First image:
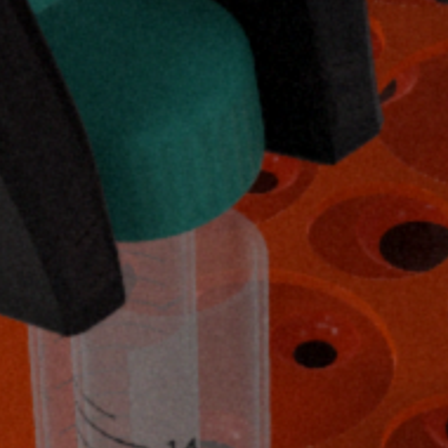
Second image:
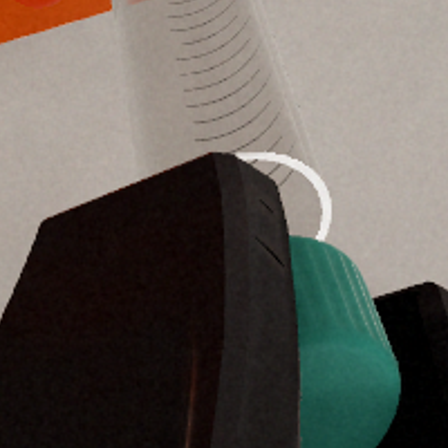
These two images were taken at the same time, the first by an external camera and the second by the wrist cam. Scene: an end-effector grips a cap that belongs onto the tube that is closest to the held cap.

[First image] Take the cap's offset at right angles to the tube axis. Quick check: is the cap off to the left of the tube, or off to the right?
It's off to the left.
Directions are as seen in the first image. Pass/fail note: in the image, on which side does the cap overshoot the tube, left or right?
Left
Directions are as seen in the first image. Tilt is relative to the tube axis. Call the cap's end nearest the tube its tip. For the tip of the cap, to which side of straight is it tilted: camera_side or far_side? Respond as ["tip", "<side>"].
["tip", "far_side"]
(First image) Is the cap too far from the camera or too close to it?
Too far from the camera, by 1 mm.
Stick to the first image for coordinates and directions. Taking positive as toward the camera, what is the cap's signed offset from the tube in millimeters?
-1 mm
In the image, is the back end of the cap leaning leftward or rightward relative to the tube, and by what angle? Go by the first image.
Leftward, 2°
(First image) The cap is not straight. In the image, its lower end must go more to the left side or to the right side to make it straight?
left
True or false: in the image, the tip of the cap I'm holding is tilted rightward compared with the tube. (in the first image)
True
